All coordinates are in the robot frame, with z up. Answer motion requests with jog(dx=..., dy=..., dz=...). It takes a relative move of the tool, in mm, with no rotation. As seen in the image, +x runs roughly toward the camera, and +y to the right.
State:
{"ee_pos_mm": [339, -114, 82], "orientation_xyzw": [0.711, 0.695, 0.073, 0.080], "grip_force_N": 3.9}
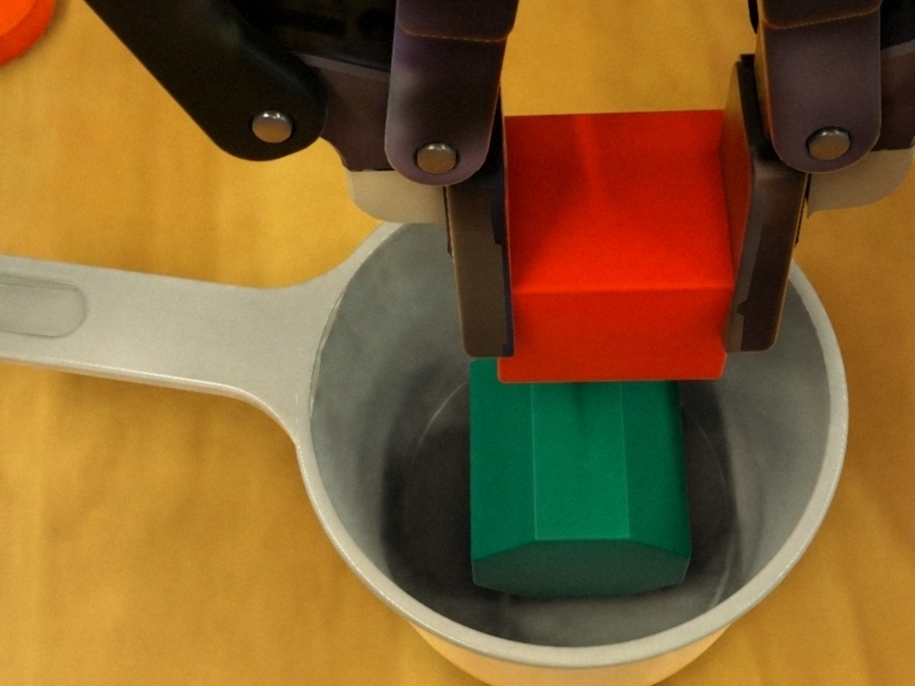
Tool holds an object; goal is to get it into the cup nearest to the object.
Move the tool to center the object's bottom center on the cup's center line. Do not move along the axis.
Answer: jog(dx=12, dy=-7, dz=0)
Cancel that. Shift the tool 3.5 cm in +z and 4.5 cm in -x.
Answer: jog(dx=-45, dy=0, dz=35)
